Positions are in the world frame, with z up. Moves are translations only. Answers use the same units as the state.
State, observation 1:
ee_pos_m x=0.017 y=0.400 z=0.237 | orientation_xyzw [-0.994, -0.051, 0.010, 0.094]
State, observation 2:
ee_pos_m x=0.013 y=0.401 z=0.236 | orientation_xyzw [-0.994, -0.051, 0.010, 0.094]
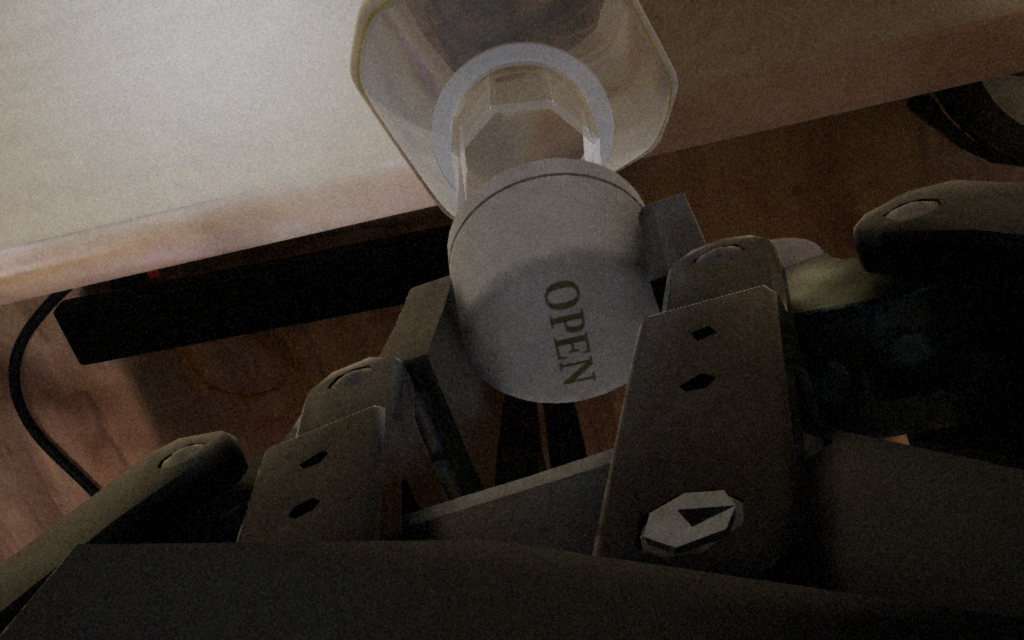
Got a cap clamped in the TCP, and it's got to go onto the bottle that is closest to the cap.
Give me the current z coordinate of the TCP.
0.236 m

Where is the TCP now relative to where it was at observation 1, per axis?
x=-0.004 y=0.001 z=-0.001

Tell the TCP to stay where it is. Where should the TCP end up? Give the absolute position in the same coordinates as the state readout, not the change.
x=0.013 y=0.401 z=0.236

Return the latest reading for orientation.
[-0.994, -0.051, 0.010, 0.094]
